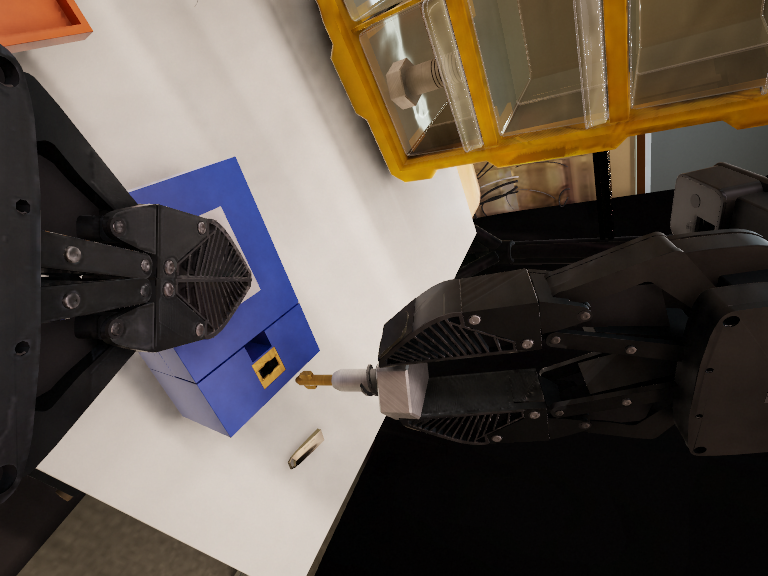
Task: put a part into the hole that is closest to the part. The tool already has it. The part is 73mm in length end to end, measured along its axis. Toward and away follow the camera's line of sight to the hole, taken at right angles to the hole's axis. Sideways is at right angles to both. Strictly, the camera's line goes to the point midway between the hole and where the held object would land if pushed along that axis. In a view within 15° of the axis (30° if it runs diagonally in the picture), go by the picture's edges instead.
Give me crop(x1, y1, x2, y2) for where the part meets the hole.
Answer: crop(260, 300, 380, 420)
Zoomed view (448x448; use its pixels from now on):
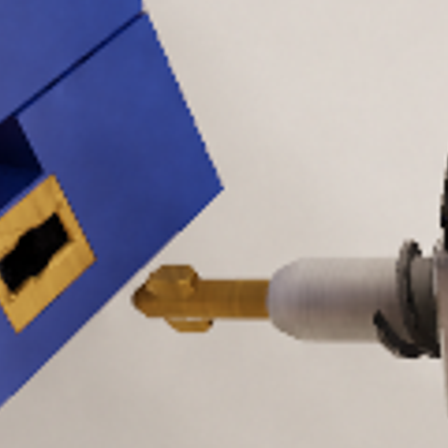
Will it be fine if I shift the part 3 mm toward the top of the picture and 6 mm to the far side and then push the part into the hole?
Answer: Not yet. That move goes the wrong way. Tilt the part's tail end 11° toward the bottom of the picture and 11° to the near side, pivoting on its leading end. Move the part 3 mm toward the top of the picture and 6 mm to the near side. Then guide it straight in.
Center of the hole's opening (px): [35, 252]
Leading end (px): [135, 298]
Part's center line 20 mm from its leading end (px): [250, 298]
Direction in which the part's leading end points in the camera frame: [-0.93, 0.08, 0.36]
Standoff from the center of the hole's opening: 18 mm
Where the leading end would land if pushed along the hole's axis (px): [59, 279]
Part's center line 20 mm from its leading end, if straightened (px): [229, 322]
